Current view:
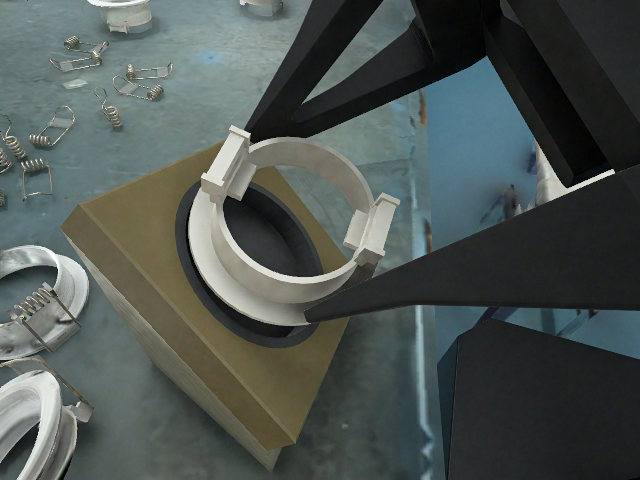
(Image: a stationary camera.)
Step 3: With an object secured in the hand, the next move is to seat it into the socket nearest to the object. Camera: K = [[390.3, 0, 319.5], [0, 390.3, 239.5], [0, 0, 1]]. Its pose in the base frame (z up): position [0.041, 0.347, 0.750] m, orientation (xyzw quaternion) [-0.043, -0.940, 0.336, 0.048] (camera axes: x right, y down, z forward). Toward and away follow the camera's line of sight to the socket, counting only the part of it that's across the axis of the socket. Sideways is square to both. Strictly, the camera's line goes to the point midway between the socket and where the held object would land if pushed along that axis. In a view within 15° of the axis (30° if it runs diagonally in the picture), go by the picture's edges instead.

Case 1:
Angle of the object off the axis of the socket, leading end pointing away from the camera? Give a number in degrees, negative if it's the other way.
34

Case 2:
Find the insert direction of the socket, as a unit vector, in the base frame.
[0.68, -0.06, -0.74]

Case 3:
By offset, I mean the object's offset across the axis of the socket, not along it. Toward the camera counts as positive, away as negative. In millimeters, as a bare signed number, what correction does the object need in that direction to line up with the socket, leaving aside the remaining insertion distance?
-8.4

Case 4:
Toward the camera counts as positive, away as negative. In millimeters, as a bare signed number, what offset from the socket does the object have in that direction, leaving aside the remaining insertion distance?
8.4

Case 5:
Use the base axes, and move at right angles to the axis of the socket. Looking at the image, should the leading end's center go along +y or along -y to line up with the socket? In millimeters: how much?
4.9 mm -y

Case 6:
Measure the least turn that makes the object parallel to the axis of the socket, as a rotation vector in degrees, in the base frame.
[10, -32, 12]

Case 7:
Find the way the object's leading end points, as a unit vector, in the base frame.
[0.14, -0.31, -0.94]

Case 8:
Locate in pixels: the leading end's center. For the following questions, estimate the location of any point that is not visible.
x=289, y=229

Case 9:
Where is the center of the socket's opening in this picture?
x=261, y=255

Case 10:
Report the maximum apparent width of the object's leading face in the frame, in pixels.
193

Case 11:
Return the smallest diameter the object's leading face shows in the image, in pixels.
174

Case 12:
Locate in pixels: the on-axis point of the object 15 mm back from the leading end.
x=297, y=209

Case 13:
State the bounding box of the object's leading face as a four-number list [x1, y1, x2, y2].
[188, 148, 379, 325]

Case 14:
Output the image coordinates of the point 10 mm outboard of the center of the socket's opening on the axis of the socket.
x=279, y=243

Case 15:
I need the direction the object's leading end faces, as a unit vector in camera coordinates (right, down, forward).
[-0.24, 0.37, 0.90]

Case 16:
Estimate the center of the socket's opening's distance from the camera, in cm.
14.7 cm

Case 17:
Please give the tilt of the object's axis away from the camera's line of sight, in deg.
25

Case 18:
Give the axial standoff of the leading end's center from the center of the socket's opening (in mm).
22.6

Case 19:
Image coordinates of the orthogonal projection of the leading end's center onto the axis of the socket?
x=304, y=227

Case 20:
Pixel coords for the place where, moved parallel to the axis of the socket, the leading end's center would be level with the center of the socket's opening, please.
x=245, y=259

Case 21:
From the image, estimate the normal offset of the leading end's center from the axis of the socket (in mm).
8.7
